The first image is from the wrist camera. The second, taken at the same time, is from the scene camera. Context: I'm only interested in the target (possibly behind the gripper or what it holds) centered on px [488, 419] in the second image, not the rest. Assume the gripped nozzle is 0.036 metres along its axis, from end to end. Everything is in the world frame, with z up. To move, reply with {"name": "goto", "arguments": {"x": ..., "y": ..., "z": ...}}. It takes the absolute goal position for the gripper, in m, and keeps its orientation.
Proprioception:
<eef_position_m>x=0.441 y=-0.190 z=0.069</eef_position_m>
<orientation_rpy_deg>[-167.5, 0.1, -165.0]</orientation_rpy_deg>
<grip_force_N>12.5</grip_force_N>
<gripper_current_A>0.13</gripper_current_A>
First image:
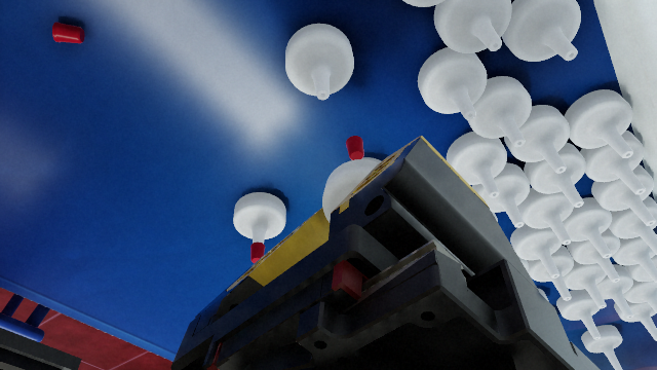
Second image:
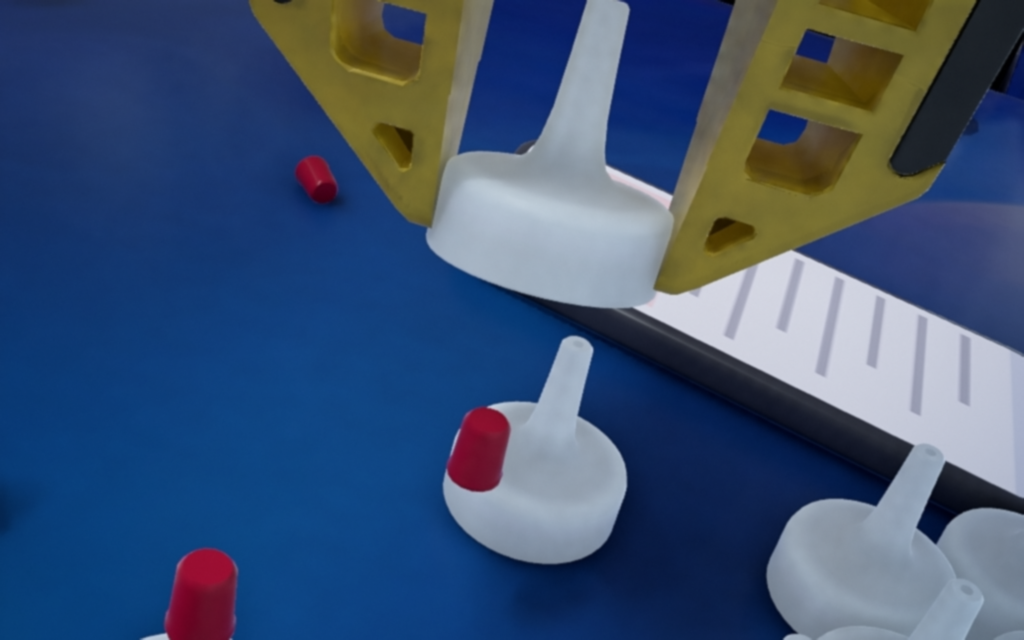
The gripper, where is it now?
x=0.441 y=-0.190 z=0.069

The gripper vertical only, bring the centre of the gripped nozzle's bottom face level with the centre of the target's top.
{"name": "goto", "arguments": {"x": 0.441, "y": -0.190, "z": 0.042}}
